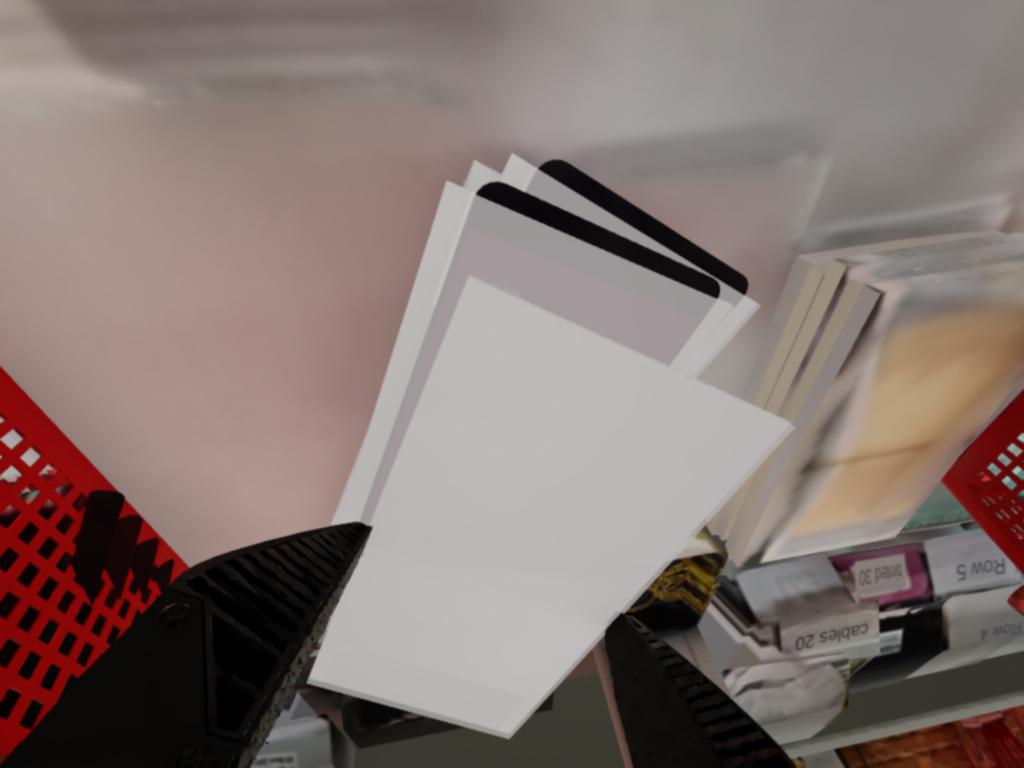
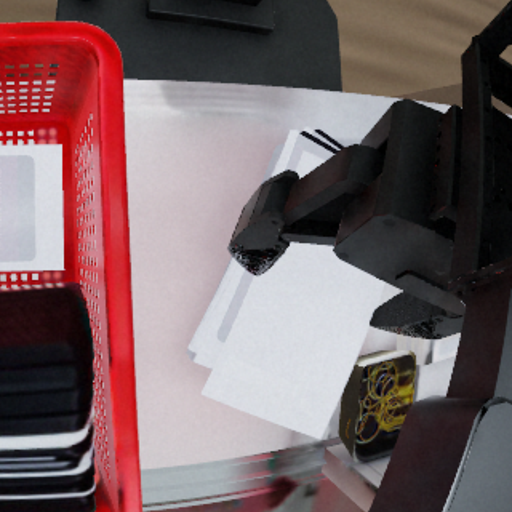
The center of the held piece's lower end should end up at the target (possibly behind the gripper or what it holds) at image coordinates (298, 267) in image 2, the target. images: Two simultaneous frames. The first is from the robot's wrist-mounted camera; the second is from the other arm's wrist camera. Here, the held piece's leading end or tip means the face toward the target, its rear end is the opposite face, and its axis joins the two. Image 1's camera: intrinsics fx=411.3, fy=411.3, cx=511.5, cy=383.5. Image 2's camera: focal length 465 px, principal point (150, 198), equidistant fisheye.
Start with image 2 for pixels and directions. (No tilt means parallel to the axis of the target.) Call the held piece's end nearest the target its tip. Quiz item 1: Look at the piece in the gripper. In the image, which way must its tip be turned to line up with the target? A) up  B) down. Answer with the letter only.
A
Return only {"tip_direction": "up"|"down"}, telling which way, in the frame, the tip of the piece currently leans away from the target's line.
{"tip_direction": "down"}
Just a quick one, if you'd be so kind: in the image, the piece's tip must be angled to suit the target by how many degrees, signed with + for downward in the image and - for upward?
-6°
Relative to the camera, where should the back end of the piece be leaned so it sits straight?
Away from the camera
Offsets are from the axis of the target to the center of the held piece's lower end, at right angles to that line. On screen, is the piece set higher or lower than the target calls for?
lower
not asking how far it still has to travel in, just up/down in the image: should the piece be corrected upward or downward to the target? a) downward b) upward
b
